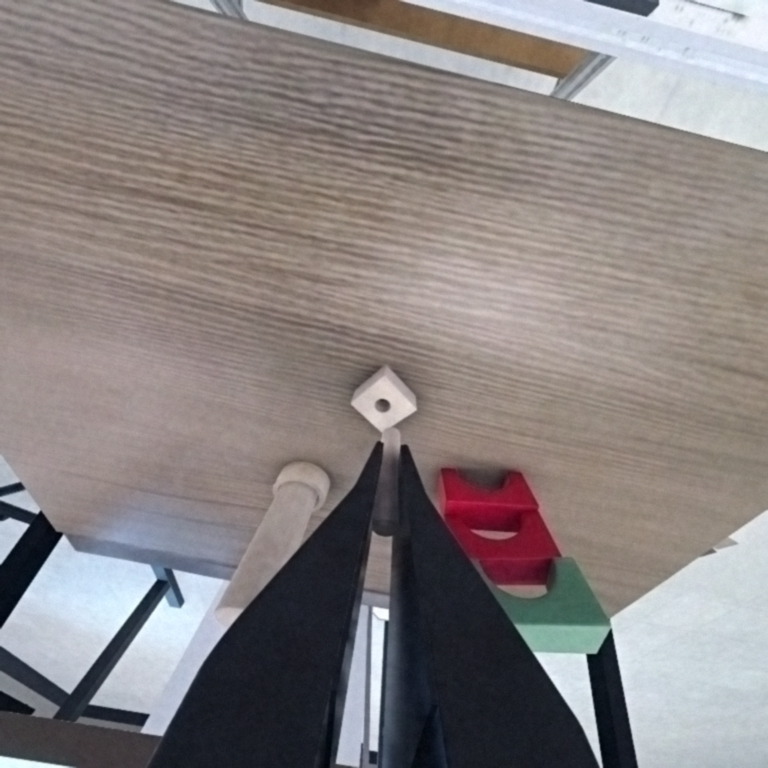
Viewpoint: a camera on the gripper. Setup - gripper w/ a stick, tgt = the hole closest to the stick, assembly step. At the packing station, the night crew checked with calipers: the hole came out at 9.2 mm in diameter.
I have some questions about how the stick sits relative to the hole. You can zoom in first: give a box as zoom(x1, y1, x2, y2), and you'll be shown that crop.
zoom(320, 380, 450, 510)
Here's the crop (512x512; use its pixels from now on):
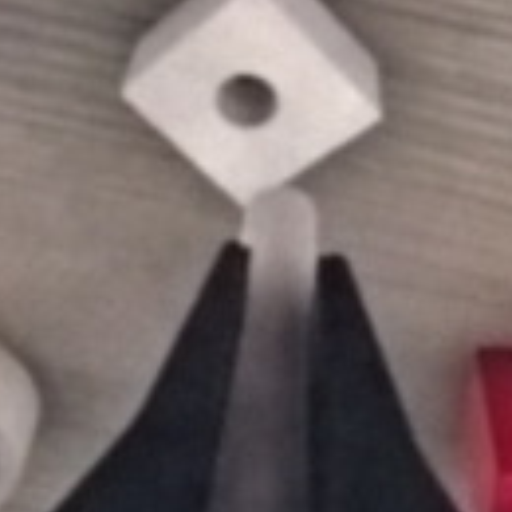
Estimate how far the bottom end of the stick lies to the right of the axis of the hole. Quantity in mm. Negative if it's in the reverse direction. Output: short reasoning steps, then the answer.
Leading end at (280, 212), hole at (246, 103)
Gap along the axis ≈ 28.0 mm
Pushed straight in, it lands at (288, 94)
Its miss has a component of 41.6 px to the right
Scale that way ≈ 6.56 px/mm
Offset = 41.6 / 6.56 = 6.3 mm
Answer: 6.3
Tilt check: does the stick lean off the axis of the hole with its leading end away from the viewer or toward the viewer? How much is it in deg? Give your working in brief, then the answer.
If it were straight, the stick would be seen about 39° from end-on
It's seen about 38° from end-on
Its rear end leans 39 - 38 = 1° toward the viewer, so its leading end points away from the viewer
Answer: away, 1 degree
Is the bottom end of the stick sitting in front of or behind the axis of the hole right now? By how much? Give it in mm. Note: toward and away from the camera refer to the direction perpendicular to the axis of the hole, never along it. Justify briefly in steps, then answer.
Leading end at (280, 212), hole at (246, 103)
Gap along the axis ≈ 28.0 mm
Pushed straight in, it lands at (288, 94)
Its miss has a component of 13.2 px toward the viewer
Scale that way ≈ 5.54 px/mm
Offset = 13.2 / 5.54 = 2.4 mm
Answer: in front, 2.4 mm
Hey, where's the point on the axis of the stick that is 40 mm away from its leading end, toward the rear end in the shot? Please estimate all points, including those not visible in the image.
(262, 491)
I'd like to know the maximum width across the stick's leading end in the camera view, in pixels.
71 px
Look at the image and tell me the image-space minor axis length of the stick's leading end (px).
57 px
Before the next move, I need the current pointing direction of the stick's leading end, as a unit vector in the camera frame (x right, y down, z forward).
[0.07, -0.45, 0.89]
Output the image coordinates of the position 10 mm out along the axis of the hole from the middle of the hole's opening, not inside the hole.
(240, 140)
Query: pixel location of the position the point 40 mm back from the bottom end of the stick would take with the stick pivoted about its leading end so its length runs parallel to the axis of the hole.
(261, 496)
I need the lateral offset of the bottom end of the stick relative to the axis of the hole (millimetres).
6.8 mm
